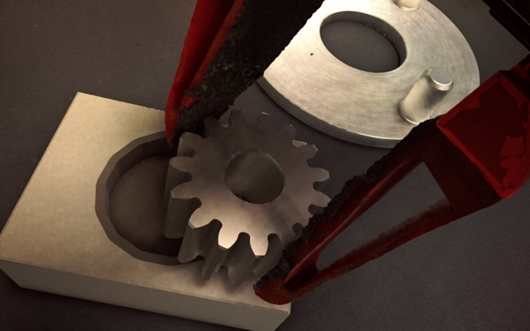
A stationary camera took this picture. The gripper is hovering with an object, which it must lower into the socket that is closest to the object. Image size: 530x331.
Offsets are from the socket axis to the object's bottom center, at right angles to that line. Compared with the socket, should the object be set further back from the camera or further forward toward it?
Further back
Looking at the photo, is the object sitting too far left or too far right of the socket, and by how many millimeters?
Too far right, 18.8 mm
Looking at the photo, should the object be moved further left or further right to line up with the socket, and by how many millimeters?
Further left, 18.8 mm
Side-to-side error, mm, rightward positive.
18.8 mm
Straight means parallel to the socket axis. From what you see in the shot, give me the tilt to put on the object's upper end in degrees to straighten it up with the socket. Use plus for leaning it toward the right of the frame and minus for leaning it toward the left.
-6°
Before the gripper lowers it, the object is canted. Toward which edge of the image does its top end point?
Right
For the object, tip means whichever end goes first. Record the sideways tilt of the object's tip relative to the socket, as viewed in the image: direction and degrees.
Left, 6°
